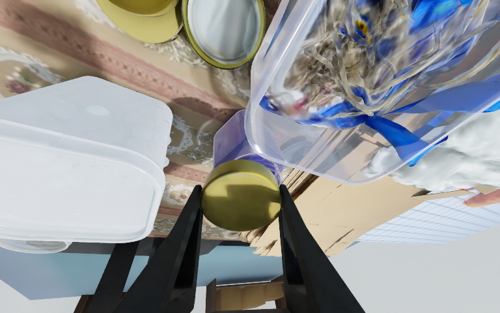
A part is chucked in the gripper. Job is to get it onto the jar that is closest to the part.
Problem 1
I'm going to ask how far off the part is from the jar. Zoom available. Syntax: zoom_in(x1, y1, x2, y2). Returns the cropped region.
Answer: zoom_in(130, 100, 280, 250)
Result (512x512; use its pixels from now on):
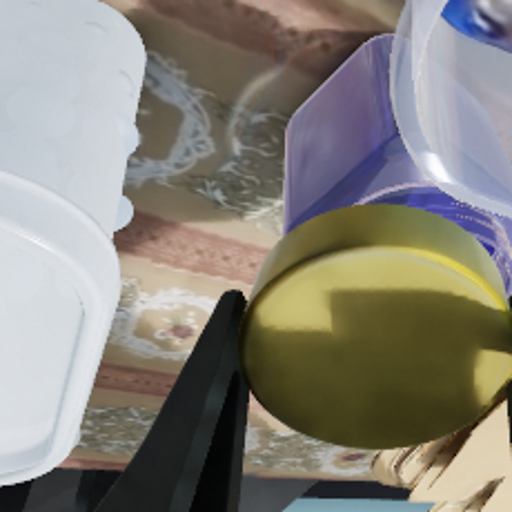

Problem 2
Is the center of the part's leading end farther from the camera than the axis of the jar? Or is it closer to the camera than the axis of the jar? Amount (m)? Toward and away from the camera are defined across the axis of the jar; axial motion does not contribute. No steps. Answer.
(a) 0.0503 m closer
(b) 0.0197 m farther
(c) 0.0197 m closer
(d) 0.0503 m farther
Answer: c

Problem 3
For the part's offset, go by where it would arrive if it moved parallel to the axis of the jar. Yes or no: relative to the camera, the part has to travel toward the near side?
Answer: No

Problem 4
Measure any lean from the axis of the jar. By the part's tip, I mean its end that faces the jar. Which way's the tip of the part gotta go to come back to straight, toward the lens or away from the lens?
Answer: Toward

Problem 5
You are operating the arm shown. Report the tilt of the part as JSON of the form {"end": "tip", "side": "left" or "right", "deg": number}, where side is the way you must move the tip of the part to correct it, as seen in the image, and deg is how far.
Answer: {"end": "tip", "side": "left", "deg": 5}

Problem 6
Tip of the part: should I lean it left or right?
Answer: Left.
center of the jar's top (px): x=424, y=295
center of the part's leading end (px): x=379, y=310
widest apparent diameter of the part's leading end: 252 px
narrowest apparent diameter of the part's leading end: 193 px
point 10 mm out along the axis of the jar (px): x=430, y=326
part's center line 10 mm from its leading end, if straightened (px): x=384, y=349
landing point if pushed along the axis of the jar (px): x=372, y=256
